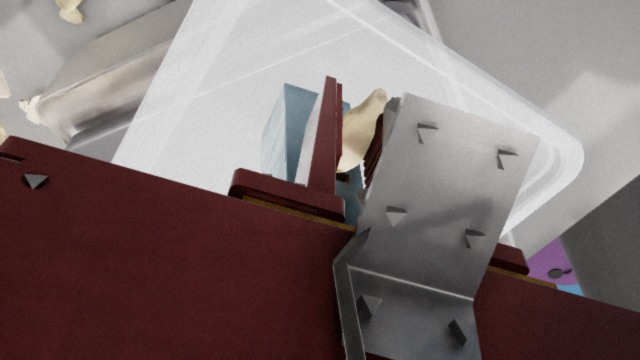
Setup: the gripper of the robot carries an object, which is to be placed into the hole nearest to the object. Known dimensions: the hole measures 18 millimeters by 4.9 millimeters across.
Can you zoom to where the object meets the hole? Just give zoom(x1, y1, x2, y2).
zoom(270, 30, 430, 190)
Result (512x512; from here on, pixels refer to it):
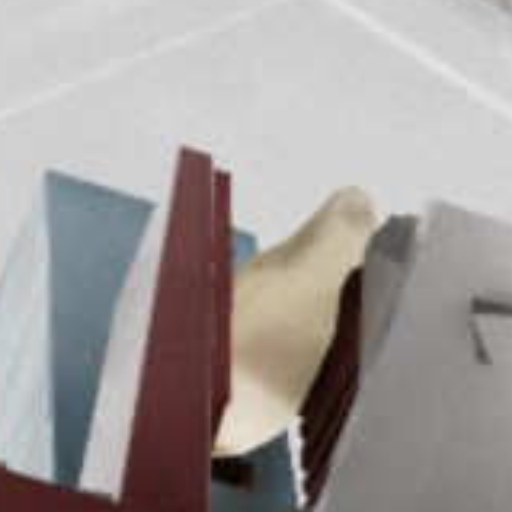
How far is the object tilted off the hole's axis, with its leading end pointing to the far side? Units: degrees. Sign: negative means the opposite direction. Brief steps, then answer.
If it were straight, the object would be seen about 54° from end-on
It's seen about 62° from end-on
Its rear end leans 62 - 54 = 8° to the far side, so its leading end points to the near side
=> -8
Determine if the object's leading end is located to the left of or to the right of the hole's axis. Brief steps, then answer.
Leading end at (205, 447), hole at (181, 457)
Gap along the axis ≈ 1.6 mm
Pushed straight in, it lands at (199, 457)
Its miss has a component of 15.5 px right
Scale that way ≈ 8.85 px/mm
Offset = 15.5 / 8.85 = 1.8 mm
=> Right
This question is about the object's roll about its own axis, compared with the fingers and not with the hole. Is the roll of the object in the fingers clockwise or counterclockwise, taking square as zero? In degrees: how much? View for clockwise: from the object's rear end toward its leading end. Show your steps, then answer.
Across its leading end, its midline runs from (175, 439) to (234, 456)
Square in the fingers, that would run from (174, 435) to (235, 460)
So it's rolled about 12° counterclockwise
=> Counterclockwise, 12°
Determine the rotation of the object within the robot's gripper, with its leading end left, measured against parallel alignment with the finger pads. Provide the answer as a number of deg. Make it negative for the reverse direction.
7
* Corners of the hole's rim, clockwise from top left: (107, 422), (252, 462), (256, 491), (108, 452)
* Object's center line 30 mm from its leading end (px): (337, 232)
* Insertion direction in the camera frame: [-0.39, 0.69, 0.62]
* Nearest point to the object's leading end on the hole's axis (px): (187, 447)
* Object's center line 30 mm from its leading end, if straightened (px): (322, 243)
